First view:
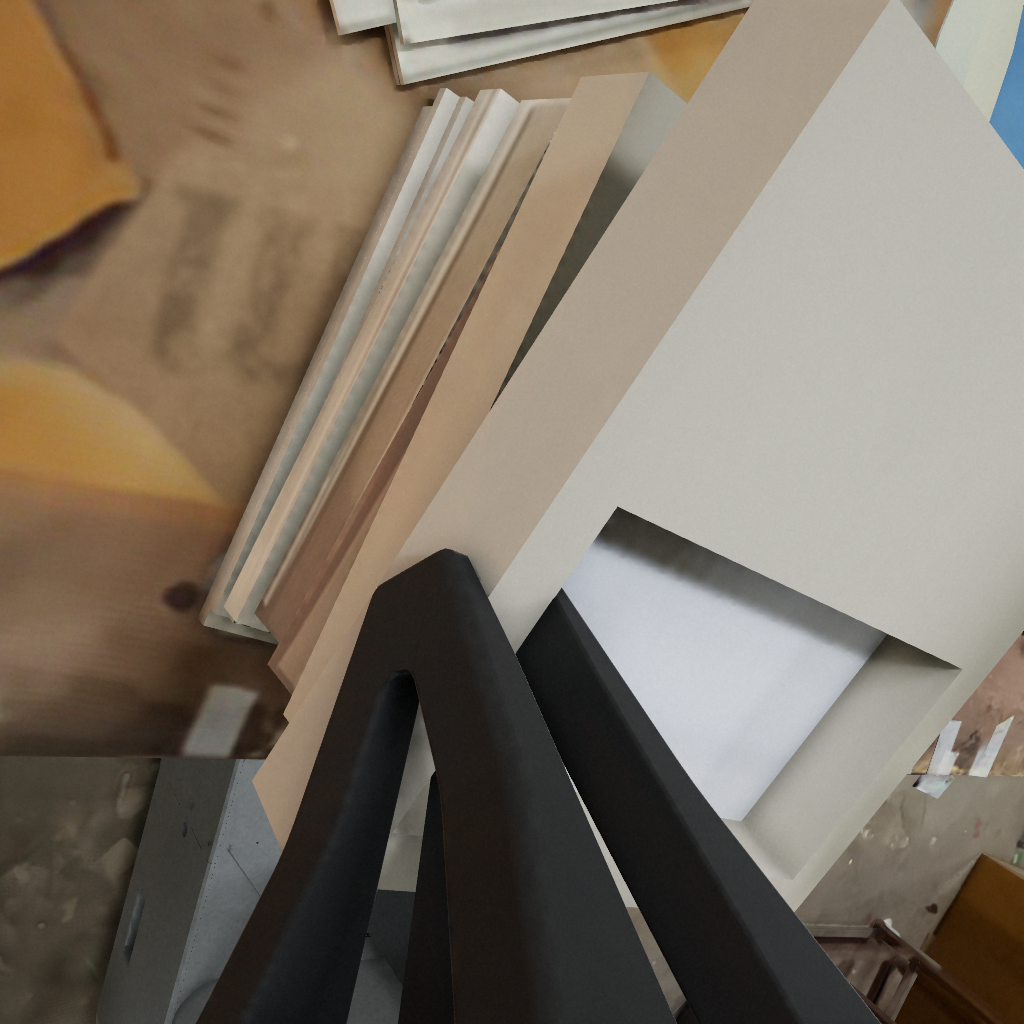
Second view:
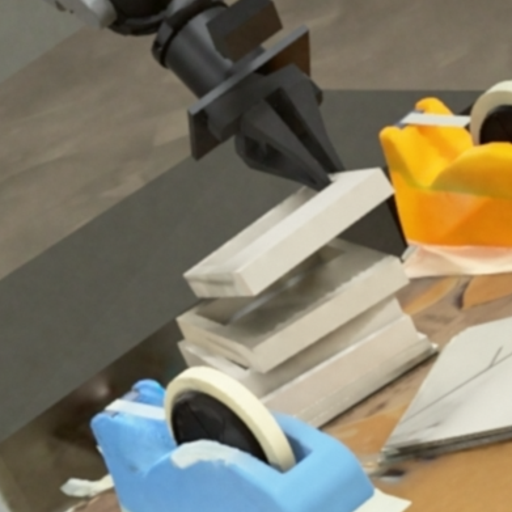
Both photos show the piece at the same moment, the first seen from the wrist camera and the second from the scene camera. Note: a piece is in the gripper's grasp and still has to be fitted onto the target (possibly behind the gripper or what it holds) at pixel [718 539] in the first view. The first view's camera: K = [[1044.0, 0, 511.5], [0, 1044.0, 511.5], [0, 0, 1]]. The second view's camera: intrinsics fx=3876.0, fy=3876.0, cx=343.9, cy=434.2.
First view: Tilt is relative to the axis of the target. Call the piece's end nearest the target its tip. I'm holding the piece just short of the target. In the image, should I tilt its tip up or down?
Down

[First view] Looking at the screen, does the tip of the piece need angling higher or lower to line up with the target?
Lower

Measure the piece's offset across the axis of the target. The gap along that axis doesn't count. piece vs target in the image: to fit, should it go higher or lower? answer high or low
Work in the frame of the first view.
low

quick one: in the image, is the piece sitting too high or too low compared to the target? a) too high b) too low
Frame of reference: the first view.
a

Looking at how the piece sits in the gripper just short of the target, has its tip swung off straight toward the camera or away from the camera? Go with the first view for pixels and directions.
Its tip has swung 5° toward the camera.

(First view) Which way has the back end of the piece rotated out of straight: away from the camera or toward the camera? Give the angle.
Away from the camera, 5°

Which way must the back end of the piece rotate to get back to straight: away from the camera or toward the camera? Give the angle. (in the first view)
Toward the camera, 5°

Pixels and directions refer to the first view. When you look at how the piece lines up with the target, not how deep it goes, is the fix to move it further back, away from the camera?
Yes

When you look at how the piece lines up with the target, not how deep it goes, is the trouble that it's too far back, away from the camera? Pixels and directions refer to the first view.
No

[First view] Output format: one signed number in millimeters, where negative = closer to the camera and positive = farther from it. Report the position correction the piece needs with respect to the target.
18
